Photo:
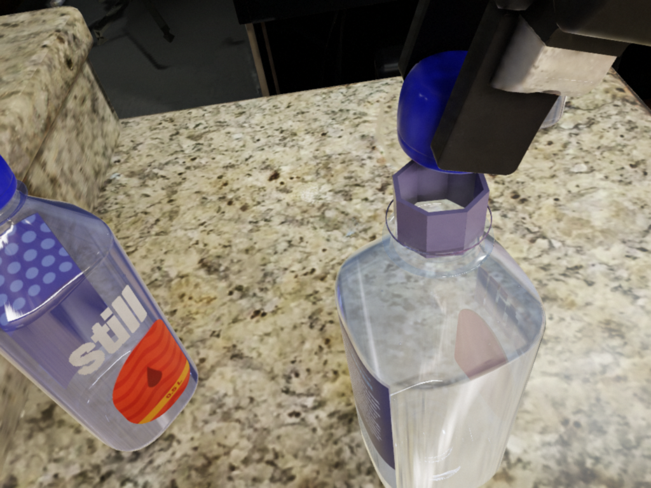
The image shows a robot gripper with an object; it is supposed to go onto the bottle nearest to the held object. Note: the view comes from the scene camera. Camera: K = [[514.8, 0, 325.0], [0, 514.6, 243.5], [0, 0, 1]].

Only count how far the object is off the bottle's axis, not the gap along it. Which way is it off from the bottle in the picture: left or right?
Right

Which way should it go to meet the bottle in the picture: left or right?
Left

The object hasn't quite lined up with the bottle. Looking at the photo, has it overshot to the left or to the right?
It has overshot to the right.

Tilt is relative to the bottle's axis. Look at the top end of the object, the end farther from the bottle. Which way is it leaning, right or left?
Right

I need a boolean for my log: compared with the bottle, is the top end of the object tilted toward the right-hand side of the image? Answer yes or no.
yes

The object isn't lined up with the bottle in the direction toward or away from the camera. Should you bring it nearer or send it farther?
Nearer

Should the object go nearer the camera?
Yes

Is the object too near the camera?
No
